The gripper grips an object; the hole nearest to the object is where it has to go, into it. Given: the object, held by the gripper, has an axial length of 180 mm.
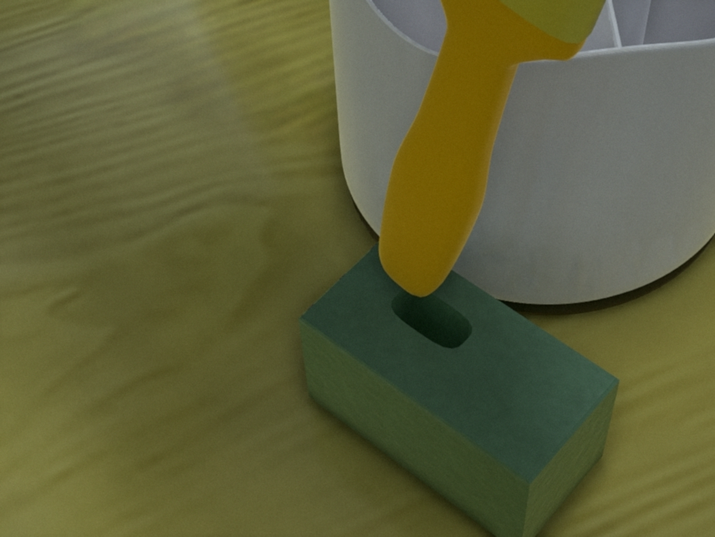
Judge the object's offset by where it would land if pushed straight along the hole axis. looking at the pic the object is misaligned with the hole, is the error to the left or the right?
to the left
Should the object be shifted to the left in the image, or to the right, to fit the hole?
It should be shifted to the right.
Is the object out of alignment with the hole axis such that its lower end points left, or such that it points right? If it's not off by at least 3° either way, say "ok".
left
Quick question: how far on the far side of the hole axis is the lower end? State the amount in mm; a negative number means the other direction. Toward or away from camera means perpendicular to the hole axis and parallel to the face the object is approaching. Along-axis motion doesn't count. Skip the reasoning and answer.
6
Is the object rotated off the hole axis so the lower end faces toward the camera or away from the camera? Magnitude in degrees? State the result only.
7° away
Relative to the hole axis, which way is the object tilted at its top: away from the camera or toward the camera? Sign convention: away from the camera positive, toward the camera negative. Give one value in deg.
-7
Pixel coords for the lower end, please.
[405, 280]
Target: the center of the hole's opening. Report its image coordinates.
[431, 316]
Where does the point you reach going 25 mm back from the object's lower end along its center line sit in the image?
[421, 231]
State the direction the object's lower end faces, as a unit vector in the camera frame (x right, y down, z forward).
[-0.12, 0.47, 0.87]
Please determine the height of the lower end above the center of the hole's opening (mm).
7
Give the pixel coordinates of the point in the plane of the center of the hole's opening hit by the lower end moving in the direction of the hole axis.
[405, 297]
